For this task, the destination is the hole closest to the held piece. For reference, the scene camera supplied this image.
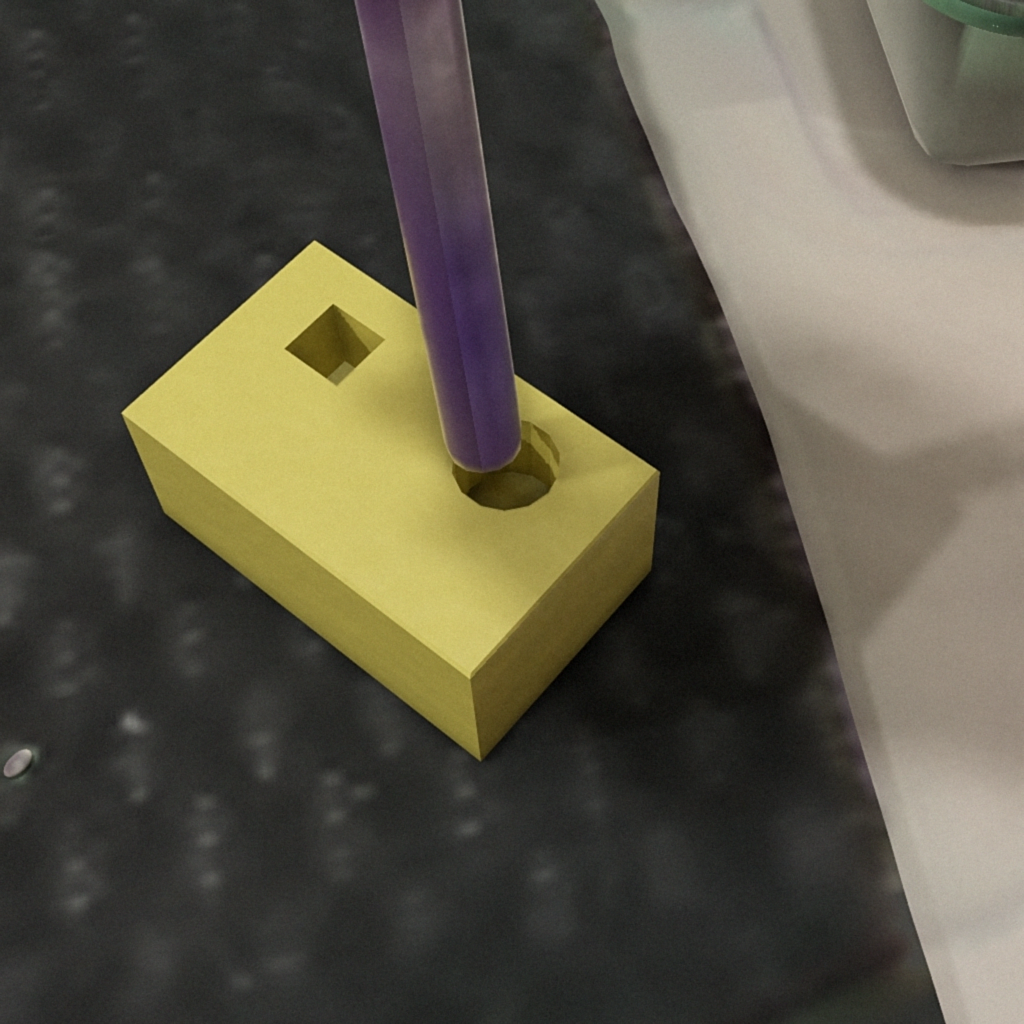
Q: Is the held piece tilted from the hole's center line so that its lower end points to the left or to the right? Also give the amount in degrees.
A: right, 3 degrees

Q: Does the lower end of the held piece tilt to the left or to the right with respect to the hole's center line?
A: right

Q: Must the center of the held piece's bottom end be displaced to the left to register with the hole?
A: no

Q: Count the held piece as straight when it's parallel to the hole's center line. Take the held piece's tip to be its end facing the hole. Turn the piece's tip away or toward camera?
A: away

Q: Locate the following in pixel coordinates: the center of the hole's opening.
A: [505, 463]

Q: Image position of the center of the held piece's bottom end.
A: [485, 451]

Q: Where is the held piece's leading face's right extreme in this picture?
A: [520, 447]

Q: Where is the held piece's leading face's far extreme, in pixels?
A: [483, 424]

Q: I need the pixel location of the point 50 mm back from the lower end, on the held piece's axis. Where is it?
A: [443, 193]

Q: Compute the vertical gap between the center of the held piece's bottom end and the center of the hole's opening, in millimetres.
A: 4 mm

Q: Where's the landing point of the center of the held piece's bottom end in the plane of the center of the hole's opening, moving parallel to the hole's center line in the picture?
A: [486, 465]
